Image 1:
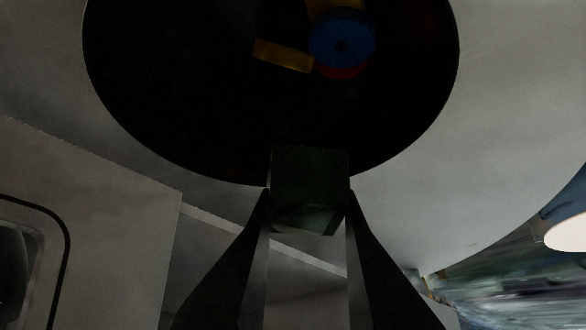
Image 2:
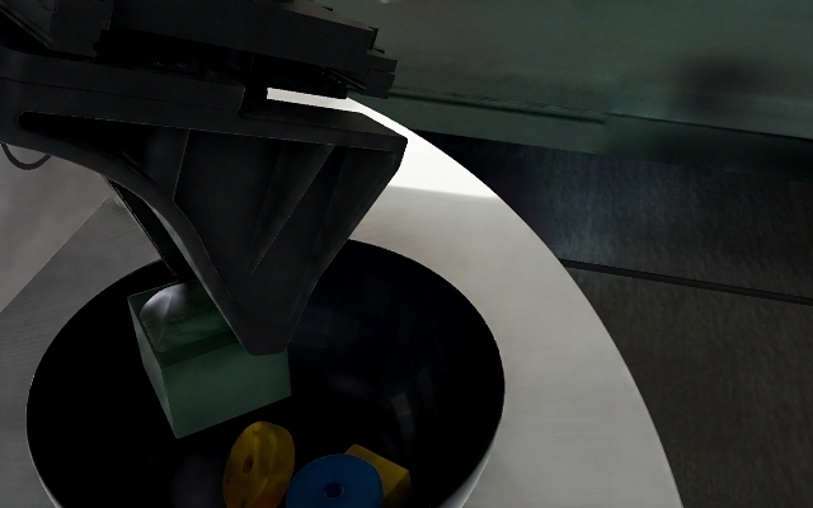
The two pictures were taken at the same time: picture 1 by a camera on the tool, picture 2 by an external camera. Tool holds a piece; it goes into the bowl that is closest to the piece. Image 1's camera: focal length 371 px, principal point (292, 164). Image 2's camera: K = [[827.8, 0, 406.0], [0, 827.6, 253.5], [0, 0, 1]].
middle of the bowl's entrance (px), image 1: (273, 99)
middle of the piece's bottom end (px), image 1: (304, 166)
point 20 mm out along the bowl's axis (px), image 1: (272, 131)
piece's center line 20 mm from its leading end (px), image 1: (304, 200)
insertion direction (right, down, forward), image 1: [0.00, -0.83, 0.56]
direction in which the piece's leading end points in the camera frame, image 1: [0.01, -0.84, 0.54]
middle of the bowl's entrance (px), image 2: (273, 364)
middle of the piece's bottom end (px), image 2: (216, 380)
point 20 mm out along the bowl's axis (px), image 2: (269, 323)
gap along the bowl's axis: 20.6 mm
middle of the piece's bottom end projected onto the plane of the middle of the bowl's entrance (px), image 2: (222, 424)
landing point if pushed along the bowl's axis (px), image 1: (303, 135)

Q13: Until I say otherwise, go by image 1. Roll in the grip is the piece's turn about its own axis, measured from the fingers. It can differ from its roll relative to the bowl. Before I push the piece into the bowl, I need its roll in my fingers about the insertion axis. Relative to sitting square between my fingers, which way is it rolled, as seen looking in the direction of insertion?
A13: Clockwise

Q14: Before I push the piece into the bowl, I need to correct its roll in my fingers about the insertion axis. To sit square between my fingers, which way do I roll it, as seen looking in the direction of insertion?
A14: Counterclockwise

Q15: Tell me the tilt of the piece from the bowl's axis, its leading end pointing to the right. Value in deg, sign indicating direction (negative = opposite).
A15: 0

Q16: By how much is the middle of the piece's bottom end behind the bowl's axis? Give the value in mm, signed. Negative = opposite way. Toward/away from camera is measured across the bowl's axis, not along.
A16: 28.6
